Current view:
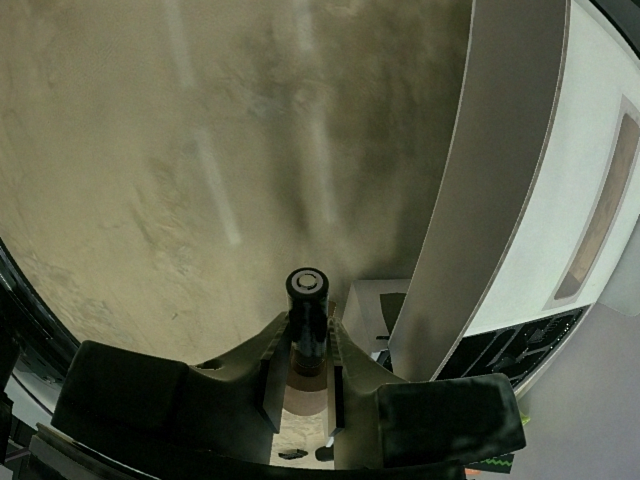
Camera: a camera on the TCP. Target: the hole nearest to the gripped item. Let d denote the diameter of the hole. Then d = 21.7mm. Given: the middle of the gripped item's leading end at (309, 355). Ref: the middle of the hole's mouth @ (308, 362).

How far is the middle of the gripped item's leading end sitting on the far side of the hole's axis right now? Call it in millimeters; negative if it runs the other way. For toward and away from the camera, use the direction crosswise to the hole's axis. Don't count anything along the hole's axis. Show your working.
Leading end at (309, 355), hole at (308, 362)
Gap along the axis ≈ 8.7 mm
Pushed straight in, it lands at (308, 362)
Its miss has a component of 0.5 px nearer to the camera
Scale that way ≈ 1.34 px/mm
Offset = 0.5 / 1.34 = 0.4 mm
Final answer: -0.4
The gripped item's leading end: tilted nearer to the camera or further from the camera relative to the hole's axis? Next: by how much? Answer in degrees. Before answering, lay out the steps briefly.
Leading end at (309, 355)
50 mm back along its center line: (308, 303)
If it were straight, that would be at (319, 296)
The difference has a component of 8.0 px nearer to the camera
At about 1.53 px/mm, that's 8.0 / 1.53 = 5.2 mm
Its tail end leans asin(5.2 / 50) = 6° that way, so its leading end points further from the camera
Final answer: 6° further
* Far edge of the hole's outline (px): (310, 348)
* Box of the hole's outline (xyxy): [291, 347, 325, 377]
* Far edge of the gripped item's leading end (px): (311, 342)
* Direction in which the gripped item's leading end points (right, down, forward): [-0.02, 0.78, 0.63]
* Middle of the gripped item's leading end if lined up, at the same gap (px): (309, 354)
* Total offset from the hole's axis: 0.4 mm
